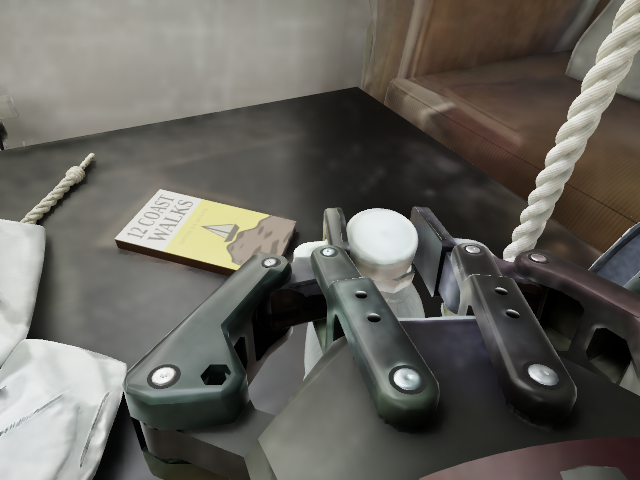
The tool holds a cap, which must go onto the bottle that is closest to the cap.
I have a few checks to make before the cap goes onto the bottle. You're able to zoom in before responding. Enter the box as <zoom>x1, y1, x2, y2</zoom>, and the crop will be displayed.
<zoom>290, 170, 440, 320</zoom>
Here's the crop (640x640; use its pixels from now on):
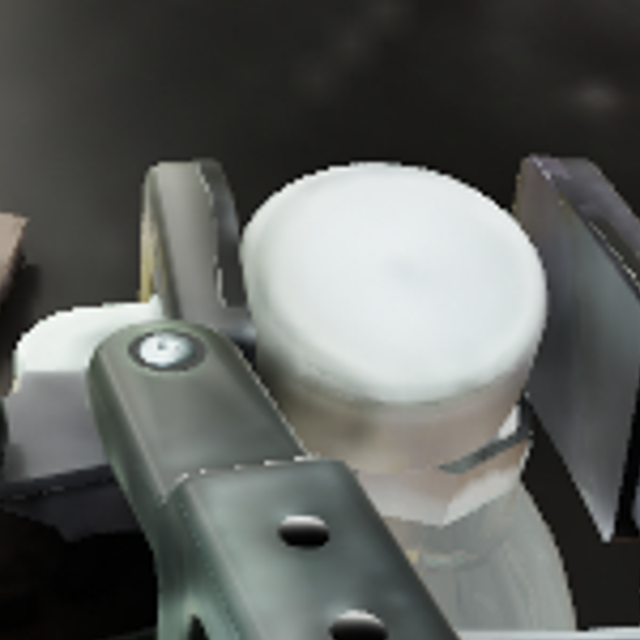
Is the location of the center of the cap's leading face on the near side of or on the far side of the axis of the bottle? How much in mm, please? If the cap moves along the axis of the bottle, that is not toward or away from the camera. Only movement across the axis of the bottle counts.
near side, 2.1 mm
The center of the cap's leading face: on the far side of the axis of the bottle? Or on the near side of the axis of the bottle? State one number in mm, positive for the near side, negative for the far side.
2.1
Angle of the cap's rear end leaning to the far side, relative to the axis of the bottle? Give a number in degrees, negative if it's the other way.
-8.6
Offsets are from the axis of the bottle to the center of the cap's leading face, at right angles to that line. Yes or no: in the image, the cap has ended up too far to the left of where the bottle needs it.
Yes
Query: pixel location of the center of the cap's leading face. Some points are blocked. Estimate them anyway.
(375, 347)
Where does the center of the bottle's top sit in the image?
(420, 380)
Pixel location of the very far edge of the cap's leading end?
(407, 239)
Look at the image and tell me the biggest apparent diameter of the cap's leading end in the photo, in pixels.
302 px
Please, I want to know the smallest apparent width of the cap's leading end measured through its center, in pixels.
236 px
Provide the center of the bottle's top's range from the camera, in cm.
17.1 cm
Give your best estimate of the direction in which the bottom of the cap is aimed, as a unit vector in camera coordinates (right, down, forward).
[-0.01, 0.62, 0.79]
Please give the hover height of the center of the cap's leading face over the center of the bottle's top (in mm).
4.6 mm
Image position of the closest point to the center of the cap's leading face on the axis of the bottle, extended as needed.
(430, 348)
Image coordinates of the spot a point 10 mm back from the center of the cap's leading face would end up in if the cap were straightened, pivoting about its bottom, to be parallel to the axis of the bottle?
(395, 274)
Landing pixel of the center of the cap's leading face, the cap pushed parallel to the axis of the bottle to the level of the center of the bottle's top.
(366, 379)
